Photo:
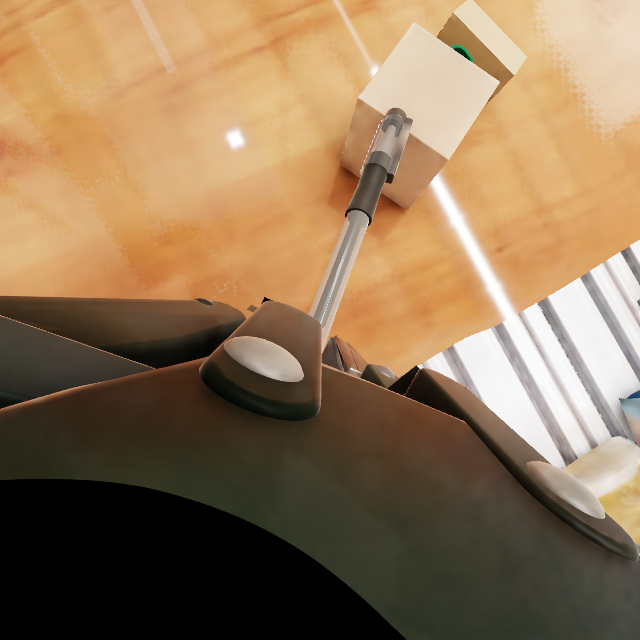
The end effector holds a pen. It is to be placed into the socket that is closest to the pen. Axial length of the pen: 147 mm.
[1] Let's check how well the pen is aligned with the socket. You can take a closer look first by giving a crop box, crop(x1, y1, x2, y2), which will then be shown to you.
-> crop(310, 0, 600, 290)
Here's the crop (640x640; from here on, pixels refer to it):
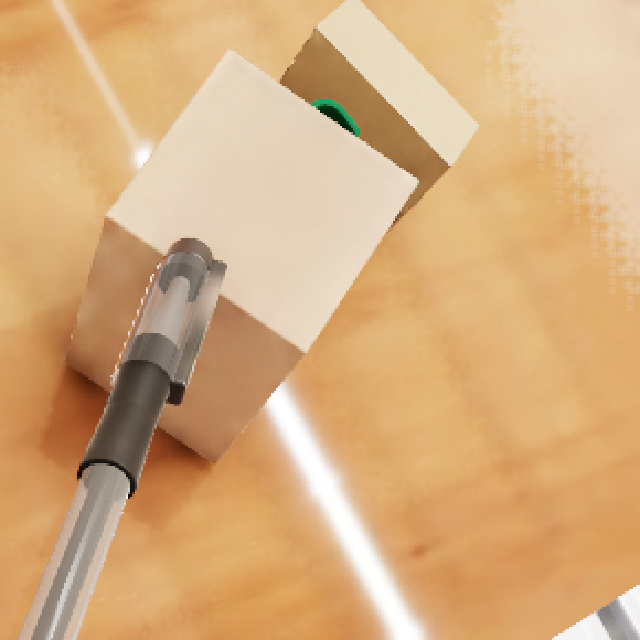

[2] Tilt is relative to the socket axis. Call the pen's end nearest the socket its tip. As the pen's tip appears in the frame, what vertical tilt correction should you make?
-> Tip tilted down

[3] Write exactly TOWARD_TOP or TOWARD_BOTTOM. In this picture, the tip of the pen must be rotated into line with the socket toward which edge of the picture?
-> TOWARD_BOTTOM

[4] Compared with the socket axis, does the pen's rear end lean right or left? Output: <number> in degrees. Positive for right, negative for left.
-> 12

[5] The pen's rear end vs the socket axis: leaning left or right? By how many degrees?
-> right, 12 degrees

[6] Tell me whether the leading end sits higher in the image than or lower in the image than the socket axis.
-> higher

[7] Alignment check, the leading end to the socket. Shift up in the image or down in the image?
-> down

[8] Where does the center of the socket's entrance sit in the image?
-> (325, 134)

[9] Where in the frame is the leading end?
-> (195, 261)

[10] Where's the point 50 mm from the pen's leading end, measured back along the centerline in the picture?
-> (135, 422)

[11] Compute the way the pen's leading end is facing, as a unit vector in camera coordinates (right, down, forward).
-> [0.32, -0.86, 0.40]

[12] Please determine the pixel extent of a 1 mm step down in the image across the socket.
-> 4.1

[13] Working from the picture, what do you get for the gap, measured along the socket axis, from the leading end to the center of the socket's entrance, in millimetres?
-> 105 mm

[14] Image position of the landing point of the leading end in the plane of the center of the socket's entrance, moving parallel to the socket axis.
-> (344, 107)
